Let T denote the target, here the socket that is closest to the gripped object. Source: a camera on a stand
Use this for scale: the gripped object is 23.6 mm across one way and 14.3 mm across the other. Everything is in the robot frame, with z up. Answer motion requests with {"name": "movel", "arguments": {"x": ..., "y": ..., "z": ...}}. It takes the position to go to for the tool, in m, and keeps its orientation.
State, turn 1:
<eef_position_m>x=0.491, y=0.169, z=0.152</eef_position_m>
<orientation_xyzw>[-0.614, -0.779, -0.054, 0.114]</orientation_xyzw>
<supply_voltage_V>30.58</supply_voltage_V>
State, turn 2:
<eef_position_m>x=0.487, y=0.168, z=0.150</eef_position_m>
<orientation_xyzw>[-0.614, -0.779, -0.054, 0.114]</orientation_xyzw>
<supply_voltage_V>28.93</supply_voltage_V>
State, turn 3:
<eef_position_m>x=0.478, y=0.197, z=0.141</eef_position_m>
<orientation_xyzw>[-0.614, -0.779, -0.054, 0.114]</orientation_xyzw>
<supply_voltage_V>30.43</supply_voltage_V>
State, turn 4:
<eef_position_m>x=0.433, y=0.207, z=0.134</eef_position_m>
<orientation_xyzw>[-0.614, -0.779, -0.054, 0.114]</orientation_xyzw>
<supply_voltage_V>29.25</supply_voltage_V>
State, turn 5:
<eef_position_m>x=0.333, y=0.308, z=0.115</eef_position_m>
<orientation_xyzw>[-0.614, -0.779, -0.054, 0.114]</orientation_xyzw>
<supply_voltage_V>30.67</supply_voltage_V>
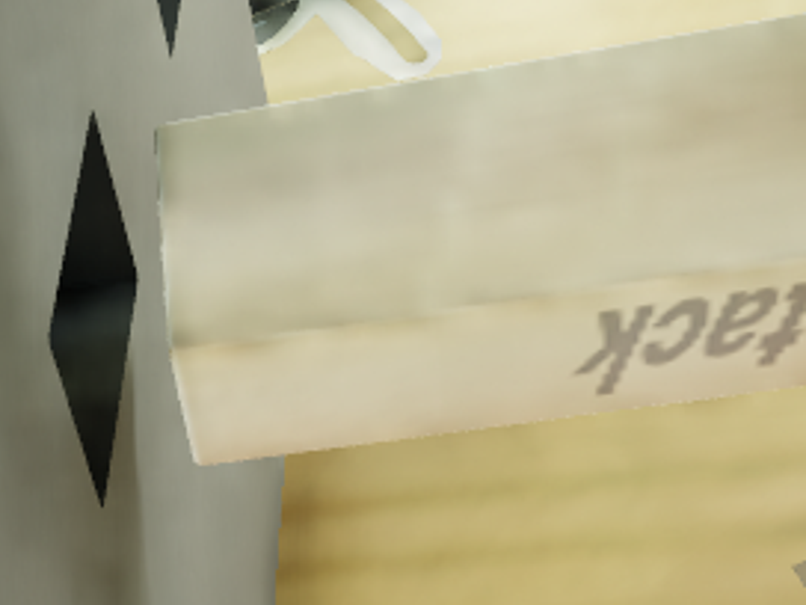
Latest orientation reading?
[-0.614, -0.779, -0.054, 0.114]
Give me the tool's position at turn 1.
x=0.491, y=0.169, z=0.152
